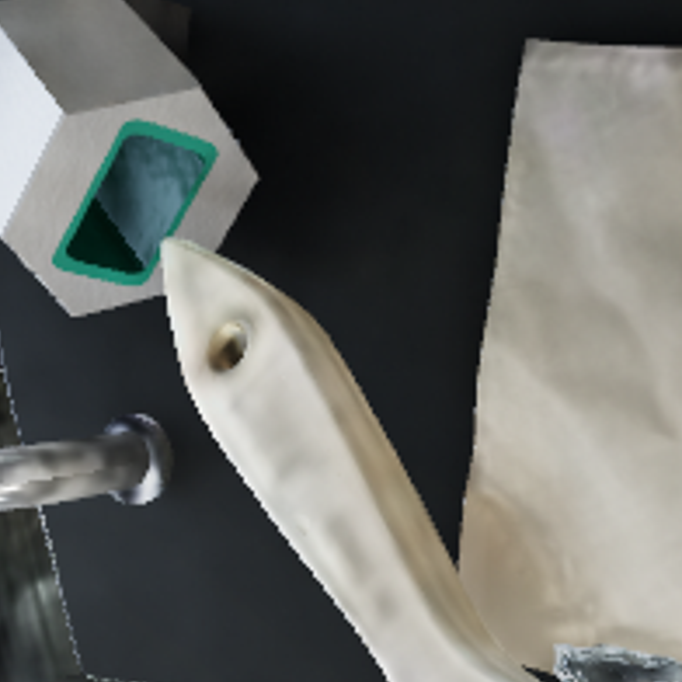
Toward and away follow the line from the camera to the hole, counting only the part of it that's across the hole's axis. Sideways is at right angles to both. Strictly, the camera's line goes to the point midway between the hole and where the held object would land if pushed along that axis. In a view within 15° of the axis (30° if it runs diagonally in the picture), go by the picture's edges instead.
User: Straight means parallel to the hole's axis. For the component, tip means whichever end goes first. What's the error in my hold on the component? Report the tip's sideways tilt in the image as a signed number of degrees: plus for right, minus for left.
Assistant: 3°

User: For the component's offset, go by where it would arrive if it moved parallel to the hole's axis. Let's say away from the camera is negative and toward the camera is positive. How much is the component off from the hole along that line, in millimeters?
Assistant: -4.5 mm

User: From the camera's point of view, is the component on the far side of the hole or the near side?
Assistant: The far side

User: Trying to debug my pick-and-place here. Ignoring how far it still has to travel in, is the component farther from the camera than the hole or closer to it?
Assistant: Farther

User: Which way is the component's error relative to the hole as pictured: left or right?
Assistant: Right

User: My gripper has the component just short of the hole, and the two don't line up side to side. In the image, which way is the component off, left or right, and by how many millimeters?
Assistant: Right, 2.6 mm

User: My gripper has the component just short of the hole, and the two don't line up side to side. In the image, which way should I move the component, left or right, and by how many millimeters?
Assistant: Left, 2.6 mm

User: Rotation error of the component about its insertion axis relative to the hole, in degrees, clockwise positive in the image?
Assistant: +10
